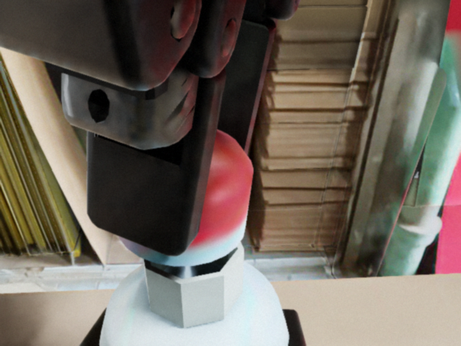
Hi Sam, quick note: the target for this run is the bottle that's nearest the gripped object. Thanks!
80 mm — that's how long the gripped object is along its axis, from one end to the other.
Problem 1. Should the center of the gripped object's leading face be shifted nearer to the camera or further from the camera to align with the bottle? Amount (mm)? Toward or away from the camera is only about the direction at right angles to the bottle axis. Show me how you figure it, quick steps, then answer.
Bottom at (182, 221), bottle at (191, 244)
Gap along the axis ≈ 6.4 mm
Pushed straight on, it lands at (183, 241)
Its miss has a component of 2.7 px further from the camera
Scale that way ≈ 2.78 px/mm
Offset = 2.7 / 2.78 = 1.0 mm
=> 1.0 mm nearer

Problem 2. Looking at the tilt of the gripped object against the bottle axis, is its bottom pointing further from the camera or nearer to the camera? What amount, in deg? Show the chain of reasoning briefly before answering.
If it were straight, the gripped object would be seen about 50° from end-on
It's seen about 52° from end-on
Its top leans 52 - 50 = 2° further from the camera, so its bottom points nearer to the camera
=> 2° nearer

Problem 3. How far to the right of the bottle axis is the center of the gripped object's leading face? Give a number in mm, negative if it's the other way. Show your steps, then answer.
Bottom at (182, 221), bottle at (191, 244)
Gap along the axis ≈ 6.4 mm
Pushed straight on, it lands at (183, 241)
Its miss has a component of 7.5 px to the left
Scale that way ≈ 4.09 px/mm
Offset = 7.5 / 4.09 = 1.8 mm
=> -1.8

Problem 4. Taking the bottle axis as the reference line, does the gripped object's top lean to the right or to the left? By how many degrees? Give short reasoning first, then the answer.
Bottom at (182, 221)
10 mm back along its center line: (184, 186)
If it were straight, that would be at (179, 187)
The difference has a component of 4.7 px to the right
At about 4.43 px/mm, that's 4.7 / 4.43 = 1.1 mm
Its top leans asin(1.1 / 10) = 6° that way, so its bottom points to the left
=> 6° right

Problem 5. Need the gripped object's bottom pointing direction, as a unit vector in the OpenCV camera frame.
[-0.11, 0.85, 0.51]

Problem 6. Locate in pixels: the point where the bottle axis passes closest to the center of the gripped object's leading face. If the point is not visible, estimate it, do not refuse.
(190, 223)
